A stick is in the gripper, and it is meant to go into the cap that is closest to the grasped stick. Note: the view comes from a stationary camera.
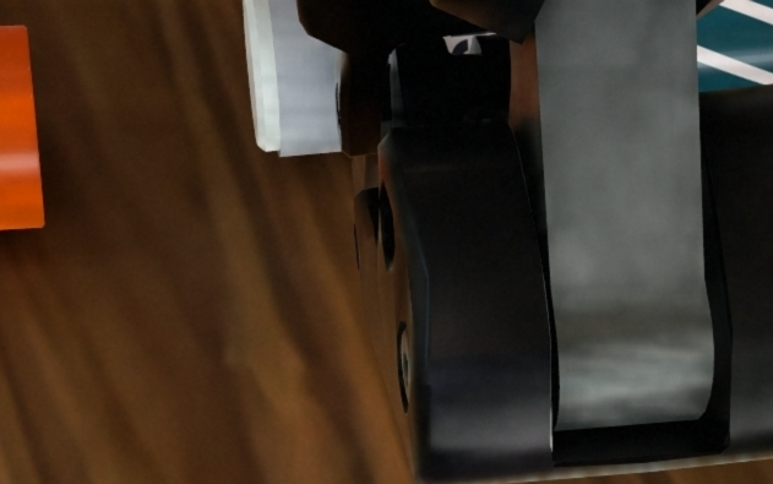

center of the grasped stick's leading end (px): (249, 72)
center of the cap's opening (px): (35, 127)
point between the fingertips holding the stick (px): (413, 70)
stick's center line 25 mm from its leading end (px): (423, 55)
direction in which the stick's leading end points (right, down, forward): [-0.99, 0.10, -0.03]
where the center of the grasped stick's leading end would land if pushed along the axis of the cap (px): (31, 82)
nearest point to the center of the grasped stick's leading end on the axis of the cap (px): (252, 115)
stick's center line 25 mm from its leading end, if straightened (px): (418, 64)

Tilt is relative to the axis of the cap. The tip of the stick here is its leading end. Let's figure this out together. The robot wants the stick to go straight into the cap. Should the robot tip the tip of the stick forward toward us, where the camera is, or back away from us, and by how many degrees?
Forward toward us, 7.9 degrees.

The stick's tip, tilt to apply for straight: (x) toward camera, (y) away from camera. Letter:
x

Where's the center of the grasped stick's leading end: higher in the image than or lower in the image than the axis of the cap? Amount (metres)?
0.0061 m higher

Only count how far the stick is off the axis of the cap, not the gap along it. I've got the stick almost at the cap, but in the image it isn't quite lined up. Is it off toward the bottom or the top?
top

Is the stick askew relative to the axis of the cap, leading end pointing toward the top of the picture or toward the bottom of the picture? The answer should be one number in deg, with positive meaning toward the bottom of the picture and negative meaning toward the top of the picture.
2.6
